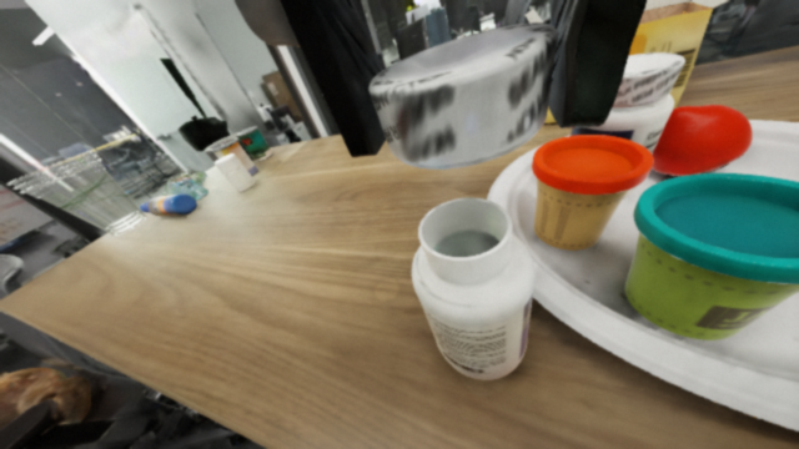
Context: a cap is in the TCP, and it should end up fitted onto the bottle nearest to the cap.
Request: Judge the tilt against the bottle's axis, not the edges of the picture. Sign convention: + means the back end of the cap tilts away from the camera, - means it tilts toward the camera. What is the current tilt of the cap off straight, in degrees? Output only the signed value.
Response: -2
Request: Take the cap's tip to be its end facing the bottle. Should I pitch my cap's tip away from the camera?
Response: No.
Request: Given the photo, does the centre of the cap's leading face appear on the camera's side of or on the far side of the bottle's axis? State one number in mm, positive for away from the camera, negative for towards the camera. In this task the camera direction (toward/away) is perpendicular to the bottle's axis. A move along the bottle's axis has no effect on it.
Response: 2.4
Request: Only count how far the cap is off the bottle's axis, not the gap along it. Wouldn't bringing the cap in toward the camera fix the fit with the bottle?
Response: Yes
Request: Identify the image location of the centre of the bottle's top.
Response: [462, 224]
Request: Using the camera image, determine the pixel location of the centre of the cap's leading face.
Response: [461, 132]
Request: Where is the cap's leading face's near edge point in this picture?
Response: [467, 169]
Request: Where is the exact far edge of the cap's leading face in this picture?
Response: [456, 107]
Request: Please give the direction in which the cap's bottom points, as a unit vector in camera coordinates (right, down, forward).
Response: [0.28, 0.72, 0.64]
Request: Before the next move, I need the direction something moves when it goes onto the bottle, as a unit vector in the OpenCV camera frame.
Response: [0.27, 0.74, 0.62]
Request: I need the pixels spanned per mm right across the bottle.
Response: 3.1
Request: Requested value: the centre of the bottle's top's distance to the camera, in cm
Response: 8.3 cm
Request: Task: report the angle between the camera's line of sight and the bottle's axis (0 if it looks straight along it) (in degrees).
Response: 48
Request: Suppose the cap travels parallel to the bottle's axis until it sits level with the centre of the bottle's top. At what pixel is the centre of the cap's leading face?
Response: [471, 218]
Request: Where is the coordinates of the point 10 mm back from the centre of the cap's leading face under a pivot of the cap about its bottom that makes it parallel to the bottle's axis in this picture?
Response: [456, 90]
